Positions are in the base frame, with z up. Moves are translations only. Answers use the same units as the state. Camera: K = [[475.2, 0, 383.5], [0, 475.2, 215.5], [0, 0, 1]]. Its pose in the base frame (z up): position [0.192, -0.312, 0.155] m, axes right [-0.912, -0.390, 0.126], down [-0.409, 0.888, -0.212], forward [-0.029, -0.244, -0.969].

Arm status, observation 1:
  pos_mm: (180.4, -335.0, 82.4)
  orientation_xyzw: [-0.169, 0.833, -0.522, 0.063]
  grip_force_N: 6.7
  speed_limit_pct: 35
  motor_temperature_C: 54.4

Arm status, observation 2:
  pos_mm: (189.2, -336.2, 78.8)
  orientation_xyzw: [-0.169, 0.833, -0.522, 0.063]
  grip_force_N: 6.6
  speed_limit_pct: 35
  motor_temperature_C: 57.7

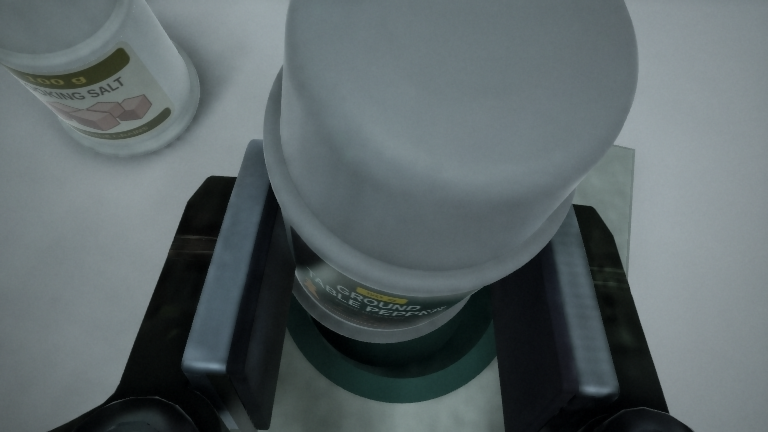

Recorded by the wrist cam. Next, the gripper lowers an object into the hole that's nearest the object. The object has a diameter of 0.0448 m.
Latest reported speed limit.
35%
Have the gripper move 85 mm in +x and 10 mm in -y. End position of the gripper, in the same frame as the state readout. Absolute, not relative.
(274.2, -346.2, 78.8)
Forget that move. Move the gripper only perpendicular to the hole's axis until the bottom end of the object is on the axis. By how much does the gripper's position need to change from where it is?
(-8.0, 3.4, 0.0)
